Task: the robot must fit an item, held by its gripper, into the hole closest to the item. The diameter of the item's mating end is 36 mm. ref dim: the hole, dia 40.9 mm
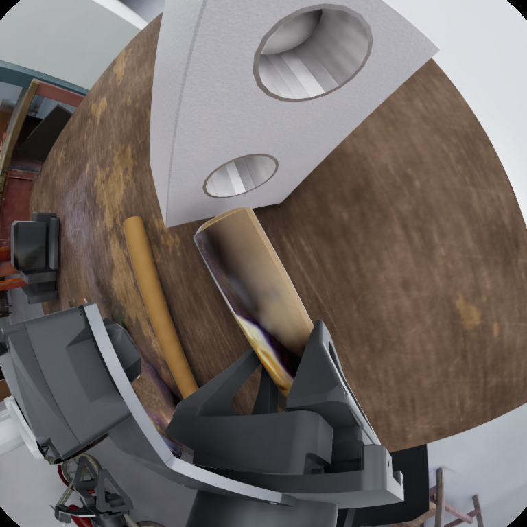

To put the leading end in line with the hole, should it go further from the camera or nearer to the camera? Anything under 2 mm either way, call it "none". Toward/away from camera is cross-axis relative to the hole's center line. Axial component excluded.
none
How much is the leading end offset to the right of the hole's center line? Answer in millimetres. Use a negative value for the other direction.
-19
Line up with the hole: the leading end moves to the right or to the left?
Right
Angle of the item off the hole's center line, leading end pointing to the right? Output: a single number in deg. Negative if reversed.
-7
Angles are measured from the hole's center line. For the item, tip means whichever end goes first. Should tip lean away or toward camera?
away
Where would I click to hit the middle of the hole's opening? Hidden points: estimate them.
(241, 178)
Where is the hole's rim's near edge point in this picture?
(237, 159)
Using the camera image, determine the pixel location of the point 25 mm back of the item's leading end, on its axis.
(241, 259)
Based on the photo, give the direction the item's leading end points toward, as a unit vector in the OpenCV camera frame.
[-0.46, -0.88, -0.11]
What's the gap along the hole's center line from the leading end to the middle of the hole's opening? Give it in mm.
18 mm
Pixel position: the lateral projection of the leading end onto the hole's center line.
(252, 206)
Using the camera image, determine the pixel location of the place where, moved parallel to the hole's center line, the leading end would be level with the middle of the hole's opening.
(209, 189)
